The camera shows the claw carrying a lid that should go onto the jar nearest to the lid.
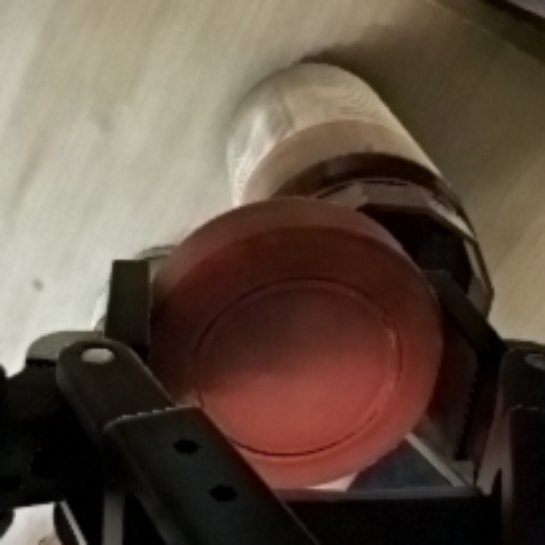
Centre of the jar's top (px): (380, 314)
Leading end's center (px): (283, 332)
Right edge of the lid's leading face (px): (420, 287)
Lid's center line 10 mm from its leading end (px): (292, 360)
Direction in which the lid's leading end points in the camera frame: [0.00, -0.40, 0.91]
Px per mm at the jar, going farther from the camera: 4.2
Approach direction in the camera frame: [0.08, -0.43, 0.90]

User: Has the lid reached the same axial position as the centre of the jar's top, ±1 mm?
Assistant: No
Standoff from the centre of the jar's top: 9.1 mm
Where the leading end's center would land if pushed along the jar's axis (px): (279, 308)
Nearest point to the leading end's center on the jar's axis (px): (389, 338)

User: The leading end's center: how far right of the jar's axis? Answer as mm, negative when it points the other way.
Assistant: -19.3

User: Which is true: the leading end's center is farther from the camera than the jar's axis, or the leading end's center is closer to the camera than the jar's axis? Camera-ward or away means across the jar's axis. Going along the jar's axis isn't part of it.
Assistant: Closer

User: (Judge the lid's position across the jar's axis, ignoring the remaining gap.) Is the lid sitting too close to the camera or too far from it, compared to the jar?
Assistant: Too close

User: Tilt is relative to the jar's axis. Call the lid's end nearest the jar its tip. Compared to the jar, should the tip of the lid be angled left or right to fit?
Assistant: Right.
